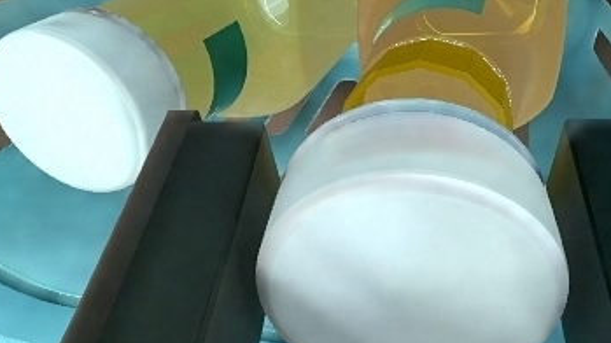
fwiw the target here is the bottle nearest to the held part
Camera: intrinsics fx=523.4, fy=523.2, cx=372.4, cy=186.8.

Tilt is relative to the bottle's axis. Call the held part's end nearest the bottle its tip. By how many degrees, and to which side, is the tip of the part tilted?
10° to the left
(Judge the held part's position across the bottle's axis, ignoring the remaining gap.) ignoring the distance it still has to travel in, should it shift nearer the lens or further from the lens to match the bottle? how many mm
further from the lens, 2.1 mm
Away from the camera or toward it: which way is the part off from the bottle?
toward
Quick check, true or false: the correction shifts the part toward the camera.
False
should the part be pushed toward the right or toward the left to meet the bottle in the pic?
toward the left
